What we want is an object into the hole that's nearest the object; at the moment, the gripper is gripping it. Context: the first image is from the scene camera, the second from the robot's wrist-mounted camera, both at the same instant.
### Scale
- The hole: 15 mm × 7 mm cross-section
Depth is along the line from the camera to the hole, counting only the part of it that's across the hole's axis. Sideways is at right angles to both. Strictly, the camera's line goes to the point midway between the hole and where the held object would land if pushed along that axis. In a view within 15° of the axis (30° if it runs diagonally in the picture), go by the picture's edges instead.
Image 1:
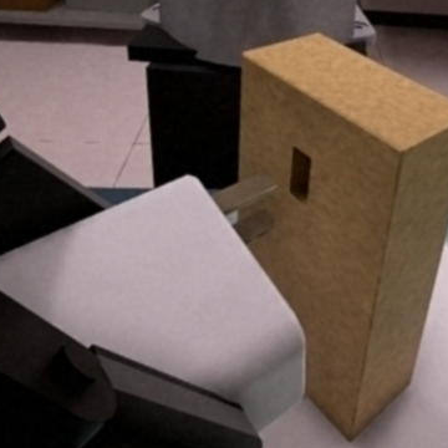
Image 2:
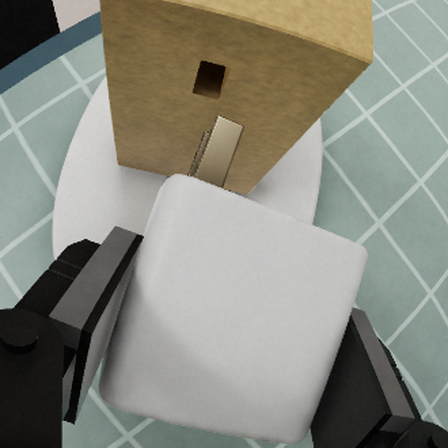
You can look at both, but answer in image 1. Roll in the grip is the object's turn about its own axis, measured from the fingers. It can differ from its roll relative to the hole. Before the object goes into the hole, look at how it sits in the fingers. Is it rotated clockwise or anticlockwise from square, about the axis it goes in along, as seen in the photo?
It's rotated clockwise from square.
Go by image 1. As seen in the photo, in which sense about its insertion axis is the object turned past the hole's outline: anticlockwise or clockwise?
clockwise
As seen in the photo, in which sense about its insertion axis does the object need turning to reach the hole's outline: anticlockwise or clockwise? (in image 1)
anticlockwise
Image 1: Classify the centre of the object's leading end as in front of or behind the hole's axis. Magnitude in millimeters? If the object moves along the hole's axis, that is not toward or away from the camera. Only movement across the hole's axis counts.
5.2 mm in front
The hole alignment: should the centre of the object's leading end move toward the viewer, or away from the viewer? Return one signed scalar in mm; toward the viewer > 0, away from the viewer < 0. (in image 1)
-5.2
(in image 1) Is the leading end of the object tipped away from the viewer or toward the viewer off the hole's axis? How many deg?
11° toward
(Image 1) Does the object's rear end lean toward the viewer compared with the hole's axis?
no
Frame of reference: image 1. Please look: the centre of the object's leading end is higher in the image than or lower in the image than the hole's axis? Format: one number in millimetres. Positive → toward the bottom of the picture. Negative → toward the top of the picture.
2.1
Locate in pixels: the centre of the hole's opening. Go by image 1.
(300, 176)
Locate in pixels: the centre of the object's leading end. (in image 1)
(272, 199)
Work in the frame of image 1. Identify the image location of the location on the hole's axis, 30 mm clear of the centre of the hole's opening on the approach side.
(195, 225)
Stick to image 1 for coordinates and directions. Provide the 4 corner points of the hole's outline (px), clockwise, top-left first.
(293, 145), (311, 158), (306, 206), (289, 192)
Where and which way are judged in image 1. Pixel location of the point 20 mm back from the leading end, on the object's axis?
(190, 239)
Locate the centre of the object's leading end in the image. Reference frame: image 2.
(223, 128)
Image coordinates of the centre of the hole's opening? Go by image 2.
(210, 81)
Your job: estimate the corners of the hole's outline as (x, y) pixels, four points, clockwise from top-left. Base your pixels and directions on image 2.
(200, 59), (231, 67), (218, 99), (192, 93)
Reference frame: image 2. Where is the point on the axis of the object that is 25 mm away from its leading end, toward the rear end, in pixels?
(184, 235)
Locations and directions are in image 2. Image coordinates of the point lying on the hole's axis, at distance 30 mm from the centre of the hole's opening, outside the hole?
(183, 197)
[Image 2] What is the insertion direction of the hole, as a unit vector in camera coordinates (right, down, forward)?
[0.16, -0.96, 0.24]
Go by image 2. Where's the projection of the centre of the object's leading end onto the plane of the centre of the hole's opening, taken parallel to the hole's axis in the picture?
(233, 81)
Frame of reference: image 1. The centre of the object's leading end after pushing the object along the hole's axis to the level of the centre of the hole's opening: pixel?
(314, 178)
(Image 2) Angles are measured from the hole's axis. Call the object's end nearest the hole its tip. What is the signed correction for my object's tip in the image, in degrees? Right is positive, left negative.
-8°
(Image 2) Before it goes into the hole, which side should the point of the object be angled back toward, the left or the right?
It should be angled back toward the left.
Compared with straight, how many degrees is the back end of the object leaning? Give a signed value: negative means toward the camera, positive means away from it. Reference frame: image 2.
+8°
